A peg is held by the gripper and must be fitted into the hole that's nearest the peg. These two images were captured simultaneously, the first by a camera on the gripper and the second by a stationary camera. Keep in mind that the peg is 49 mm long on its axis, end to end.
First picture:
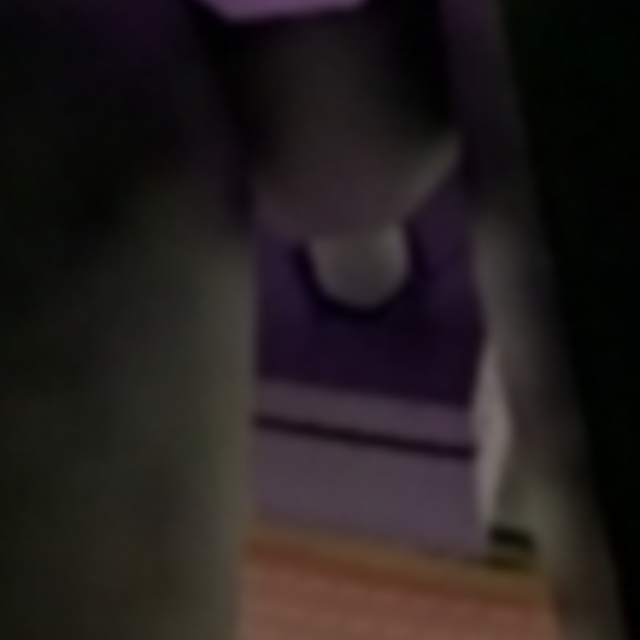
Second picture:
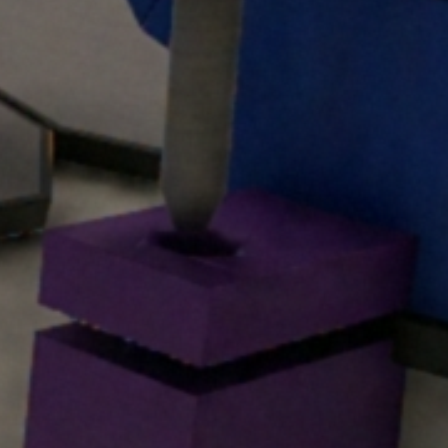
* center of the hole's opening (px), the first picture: (362, 270)
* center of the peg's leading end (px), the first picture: (366, 287)
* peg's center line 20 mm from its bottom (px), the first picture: (340, 164)
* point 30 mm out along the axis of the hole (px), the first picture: (322, 36)
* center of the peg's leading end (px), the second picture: (189, 229)
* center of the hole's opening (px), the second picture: (195, 241)
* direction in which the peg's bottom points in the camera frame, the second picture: [-0.02, 0.93, 0.36]
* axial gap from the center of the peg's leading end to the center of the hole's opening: 2 mm
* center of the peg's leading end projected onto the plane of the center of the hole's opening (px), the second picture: (187, 247)
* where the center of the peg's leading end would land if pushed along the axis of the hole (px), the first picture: (368, 297)
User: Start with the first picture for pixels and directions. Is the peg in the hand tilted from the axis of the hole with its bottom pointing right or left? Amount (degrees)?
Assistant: right, 1°
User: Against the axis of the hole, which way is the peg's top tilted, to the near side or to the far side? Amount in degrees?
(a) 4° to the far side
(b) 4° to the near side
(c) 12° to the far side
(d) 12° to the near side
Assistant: b
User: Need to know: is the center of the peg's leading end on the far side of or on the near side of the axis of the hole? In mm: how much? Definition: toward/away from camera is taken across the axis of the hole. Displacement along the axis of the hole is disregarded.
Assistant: near side, 2 mm
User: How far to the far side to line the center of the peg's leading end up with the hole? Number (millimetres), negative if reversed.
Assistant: 2
